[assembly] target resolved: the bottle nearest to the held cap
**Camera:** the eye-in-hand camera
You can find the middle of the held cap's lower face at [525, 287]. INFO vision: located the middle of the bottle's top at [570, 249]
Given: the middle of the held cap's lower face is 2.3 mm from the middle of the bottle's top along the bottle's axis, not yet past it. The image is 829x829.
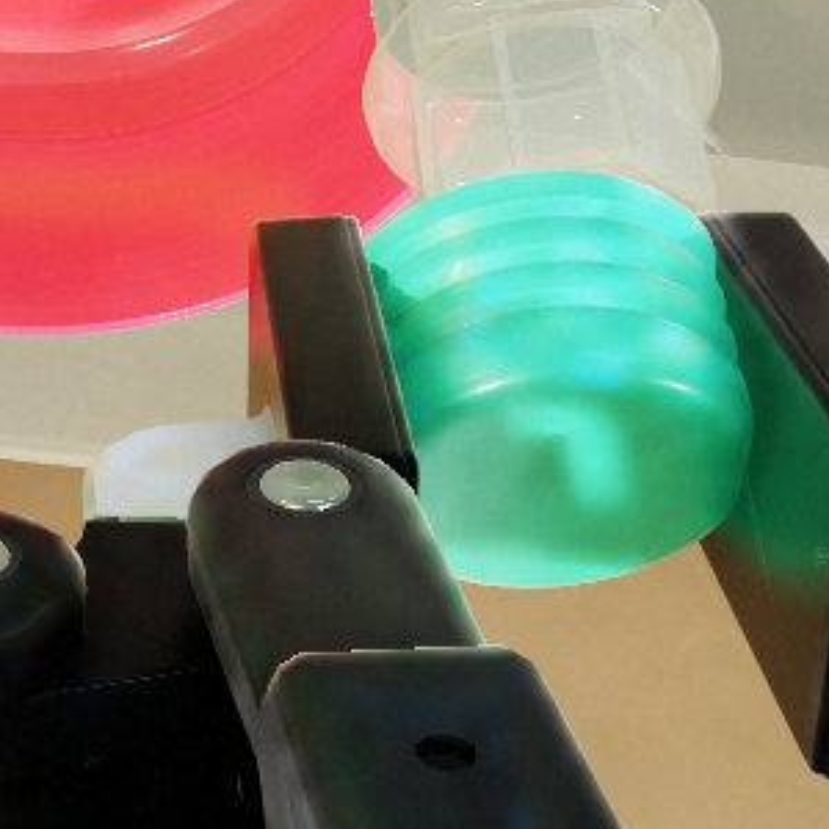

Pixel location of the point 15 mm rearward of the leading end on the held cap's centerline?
[556, 468]
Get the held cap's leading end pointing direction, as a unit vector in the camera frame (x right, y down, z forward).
[-0.01, -0.78, 0.63]
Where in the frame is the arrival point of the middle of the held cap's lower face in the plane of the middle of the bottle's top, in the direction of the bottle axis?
[521, 262]
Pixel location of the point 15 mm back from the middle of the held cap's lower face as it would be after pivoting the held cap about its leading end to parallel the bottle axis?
[554, 463]
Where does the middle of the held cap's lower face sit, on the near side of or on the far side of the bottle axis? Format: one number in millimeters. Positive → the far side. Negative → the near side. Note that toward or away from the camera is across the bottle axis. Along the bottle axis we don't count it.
0.5
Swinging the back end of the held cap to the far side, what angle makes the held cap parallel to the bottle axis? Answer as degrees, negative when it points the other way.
-2
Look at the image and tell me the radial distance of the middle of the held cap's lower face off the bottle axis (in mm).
3.4 mm
